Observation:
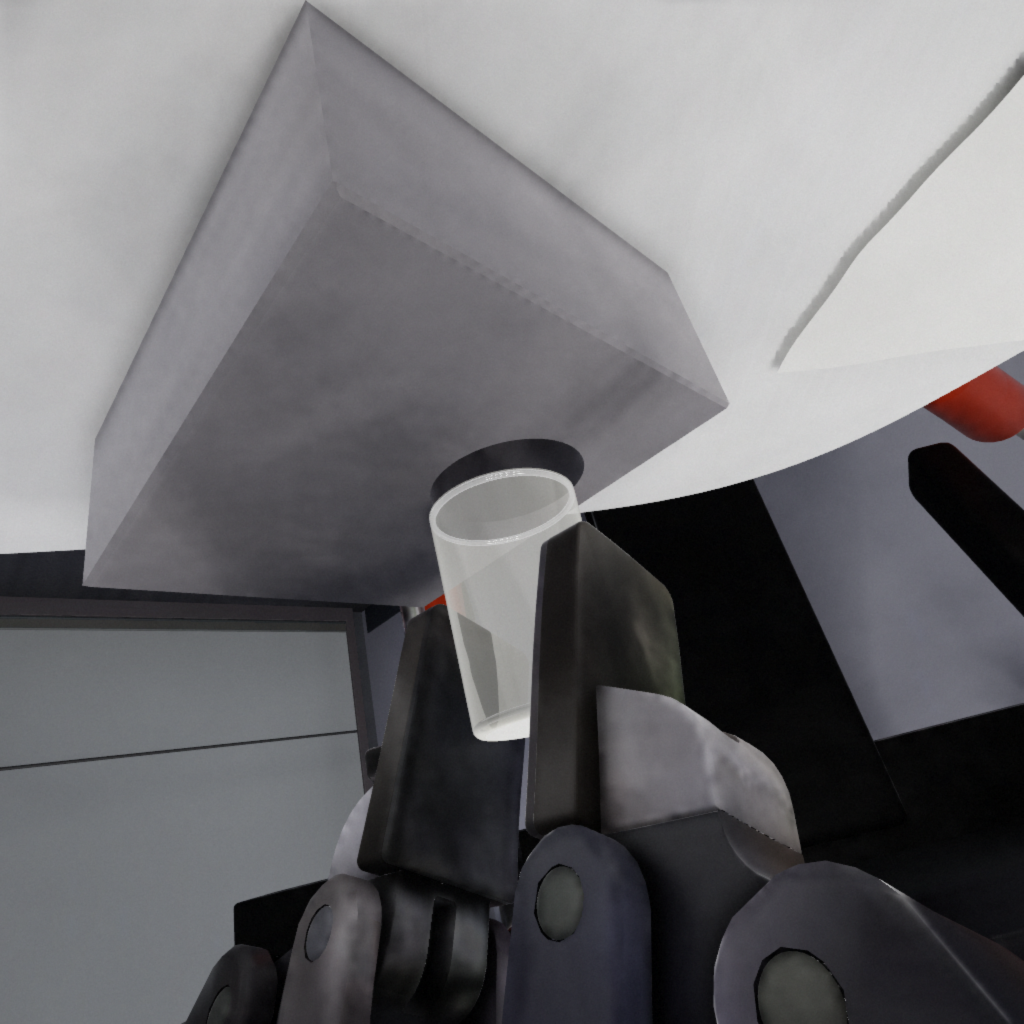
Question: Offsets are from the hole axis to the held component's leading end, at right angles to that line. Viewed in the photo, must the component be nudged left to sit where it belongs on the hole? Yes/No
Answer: No

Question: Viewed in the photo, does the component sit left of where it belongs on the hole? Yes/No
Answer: Yes

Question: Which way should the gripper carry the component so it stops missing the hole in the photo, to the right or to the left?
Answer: It should carry it to the right.

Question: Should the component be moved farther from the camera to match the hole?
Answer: No
